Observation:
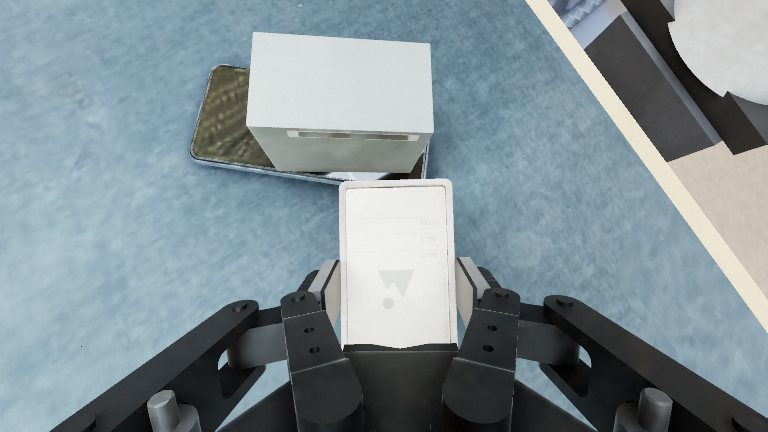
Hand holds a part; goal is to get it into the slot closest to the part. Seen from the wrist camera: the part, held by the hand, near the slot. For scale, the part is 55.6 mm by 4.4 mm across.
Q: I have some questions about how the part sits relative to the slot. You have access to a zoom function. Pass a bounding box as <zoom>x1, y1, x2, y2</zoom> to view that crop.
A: <zoom>240, 20, 600, 380</zoom>
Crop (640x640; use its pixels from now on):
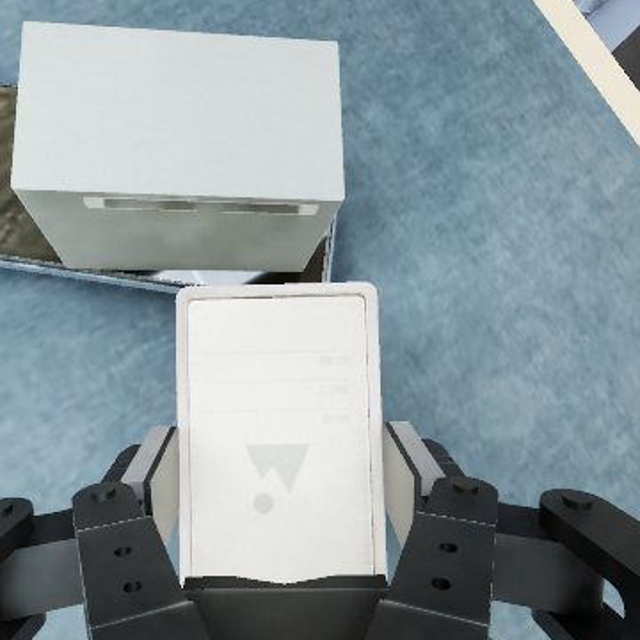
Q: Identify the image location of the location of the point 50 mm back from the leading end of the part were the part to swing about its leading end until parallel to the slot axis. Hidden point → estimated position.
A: (278, 468)
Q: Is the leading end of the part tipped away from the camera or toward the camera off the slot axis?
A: Toward
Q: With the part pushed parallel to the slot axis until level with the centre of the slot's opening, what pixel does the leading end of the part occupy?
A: (274, 204)
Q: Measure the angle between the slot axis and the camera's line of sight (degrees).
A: 65°
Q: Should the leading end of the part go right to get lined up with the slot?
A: No
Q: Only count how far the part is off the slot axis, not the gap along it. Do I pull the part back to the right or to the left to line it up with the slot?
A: left
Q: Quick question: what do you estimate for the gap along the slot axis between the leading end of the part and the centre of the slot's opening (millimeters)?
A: 24.2 mm
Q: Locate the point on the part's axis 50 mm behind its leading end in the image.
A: (280, 466)
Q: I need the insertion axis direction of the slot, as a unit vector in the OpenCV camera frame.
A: [-0.01, -0.98, 0.19]
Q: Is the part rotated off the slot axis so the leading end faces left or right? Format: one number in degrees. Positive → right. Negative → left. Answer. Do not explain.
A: -1
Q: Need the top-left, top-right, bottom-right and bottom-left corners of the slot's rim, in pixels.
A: (99, 198), (303, 205), (299, 214), (103, 207)
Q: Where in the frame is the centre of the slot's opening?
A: (203, 206)
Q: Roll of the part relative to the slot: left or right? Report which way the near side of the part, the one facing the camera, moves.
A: Left
